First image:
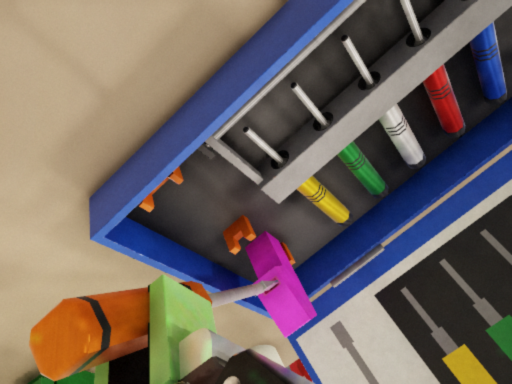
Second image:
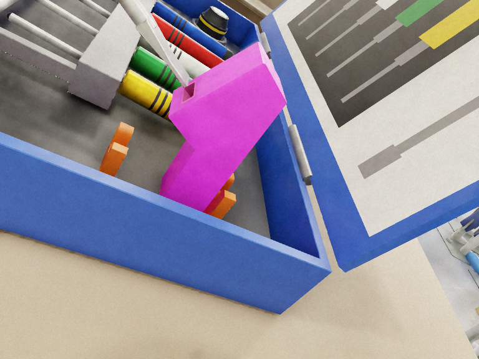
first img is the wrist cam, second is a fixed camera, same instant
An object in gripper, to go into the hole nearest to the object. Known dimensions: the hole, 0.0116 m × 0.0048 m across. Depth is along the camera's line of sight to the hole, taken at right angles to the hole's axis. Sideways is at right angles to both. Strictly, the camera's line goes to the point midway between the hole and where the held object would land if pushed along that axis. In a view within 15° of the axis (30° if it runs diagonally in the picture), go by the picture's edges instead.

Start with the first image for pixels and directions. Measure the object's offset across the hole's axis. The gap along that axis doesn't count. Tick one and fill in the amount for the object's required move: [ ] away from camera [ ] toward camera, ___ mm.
Away from camera, 2.8 mm
